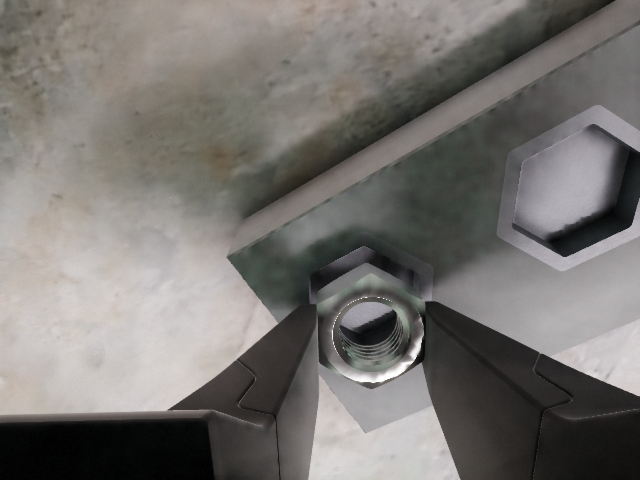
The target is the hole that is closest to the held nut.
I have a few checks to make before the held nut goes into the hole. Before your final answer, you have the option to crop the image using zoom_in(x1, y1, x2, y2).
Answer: zoom_in(290, 180, 510, 400)
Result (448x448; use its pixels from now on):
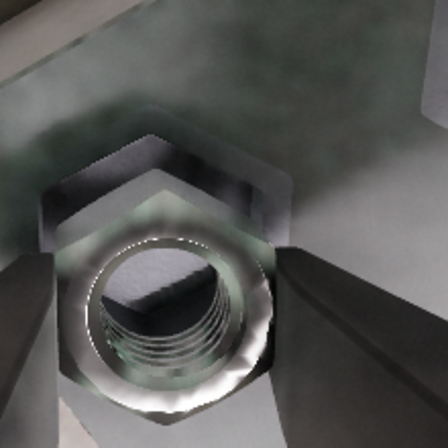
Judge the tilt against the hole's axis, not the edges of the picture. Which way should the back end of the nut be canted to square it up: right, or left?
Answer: It should be canted left.
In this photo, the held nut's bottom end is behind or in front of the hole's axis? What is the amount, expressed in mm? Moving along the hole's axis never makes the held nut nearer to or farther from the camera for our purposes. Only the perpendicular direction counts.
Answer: 0 mm
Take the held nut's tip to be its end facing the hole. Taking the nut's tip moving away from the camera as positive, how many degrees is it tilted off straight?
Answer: 15°
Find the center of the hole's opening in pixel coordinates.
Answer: (150, 248)
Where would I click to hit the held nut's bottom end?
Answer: (155, 275)
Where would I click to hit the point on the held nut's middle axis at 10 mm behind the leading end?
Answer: (164, 306)
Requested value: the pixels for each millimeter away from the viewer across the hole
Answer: 6.7
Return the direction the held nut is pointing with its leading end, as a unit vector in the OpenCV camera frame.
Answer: [0.00, -0.18, 0.98]
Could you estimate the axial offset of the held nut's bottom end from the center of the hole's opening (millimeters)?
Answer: 6
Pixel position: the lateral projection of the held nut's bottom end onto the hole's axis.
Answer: (153, 274)
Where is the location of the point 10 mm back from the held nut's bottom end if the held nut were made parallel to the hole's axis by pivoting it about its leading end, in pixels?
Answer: (162, 328)
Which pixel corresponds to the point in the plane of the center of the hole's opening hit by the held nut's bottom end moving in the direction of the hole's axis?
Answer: (152, 249)
